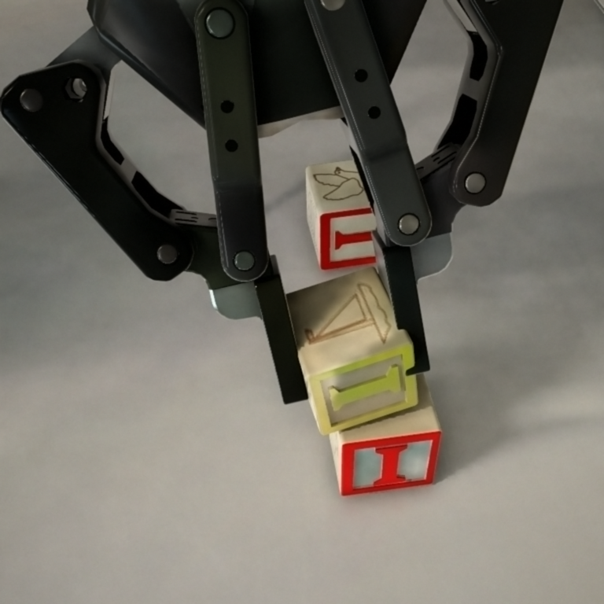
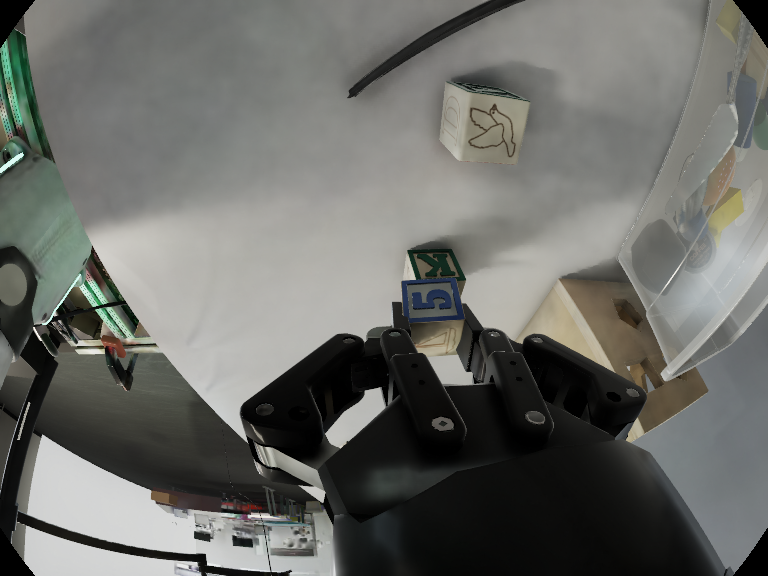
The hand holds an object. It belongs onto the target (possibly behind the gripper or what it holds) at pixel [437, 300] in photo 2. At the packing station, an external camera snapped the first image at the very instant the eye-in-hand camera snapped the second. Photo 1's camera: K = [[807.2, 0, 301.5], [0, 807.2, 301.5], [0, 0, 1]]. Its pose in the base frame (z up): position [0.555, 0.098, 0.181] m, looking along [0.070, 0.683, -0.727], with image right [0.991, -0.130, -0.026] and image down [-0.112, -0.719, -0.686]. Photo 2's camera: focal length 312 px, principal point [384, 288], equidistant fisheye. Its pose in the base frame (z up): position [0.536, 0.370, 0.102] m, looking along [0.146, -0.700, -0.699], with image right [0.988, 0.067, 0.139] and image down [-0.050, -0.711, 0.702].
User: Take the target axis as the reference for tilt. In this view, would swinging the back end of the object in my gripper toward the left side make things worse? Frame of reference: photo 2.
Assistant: Yes
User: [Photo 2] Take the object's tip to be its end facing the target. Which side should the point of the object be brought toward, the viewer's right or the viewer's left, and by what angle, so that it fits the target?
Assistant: The viewer's left, 7°
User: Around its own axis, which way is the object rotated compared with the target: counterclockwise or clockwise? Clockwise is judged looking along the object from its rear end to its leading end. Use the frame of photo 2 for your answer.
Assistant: Counterclockwise
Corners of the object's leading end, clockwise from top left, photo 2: [400, 280], [456, 277], [451, 314], [402, 317]
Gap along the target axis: 0.2 cm
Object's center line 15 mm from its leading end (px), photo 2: [430, 318]
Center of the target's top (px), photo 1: [381, 395]
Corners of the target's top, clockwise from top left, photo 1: [324, 361], [417, 349], [443, 431], [341, 445]
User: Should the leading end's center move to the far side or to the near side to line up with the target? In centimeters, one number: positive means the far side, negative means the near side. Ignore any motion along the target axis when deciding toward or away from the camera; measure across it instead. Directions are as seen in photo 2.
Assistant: +0.7
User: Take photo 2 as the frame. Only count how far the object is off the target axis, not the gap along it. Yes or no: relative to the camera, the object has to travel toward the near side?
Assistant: No
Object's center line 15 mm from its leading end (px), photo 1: [348, 350]
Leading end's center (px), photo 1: [353, 380]
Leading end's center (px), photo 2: [427, 298]
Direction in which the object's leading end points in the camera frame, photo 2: [0.00, -0.71, 0.70]
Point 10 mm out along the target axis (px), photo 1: [383, 374]
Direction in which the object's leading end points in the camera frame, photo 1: [0.16, 0.66, 0.74]
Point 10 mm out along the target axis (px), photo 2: [442, 313]
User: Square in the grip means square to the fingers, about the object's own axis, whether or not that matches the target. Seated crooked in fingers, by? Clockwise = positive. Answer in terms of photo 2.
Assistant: -6°
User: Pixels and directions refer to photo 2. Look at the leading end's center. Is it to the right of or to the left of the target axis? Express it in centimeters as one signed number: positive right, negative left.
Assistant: -0.5
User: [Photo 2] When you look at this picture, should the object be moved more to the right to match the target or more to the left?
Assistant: right
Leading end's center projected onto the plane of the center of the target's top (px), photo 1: [353, 385]
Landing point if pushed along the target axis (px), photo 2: [426, 295]
